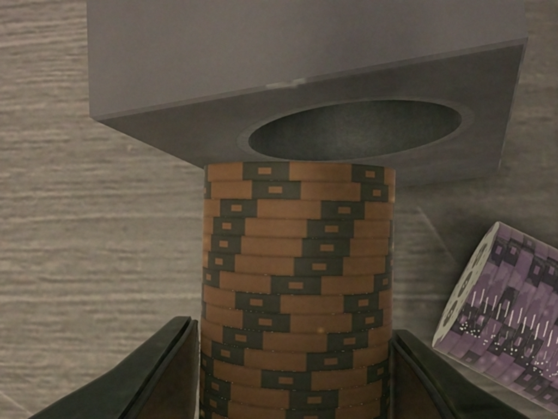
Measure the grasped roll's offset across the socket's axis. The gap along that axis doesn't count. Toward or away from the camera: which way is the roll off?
Away from the camera
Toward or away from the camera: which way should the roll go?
Toward the camera
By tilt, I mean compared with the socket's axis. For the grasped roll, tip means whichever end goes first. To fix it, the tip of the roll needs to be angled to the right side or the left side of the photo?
It needs to be angled to the left side.
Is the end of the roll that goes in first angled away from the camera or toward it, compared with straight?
toward
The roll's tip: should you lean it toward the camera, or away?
away
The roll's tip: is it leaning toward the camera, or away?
toward
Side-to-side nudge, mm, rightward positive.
11.6 mm
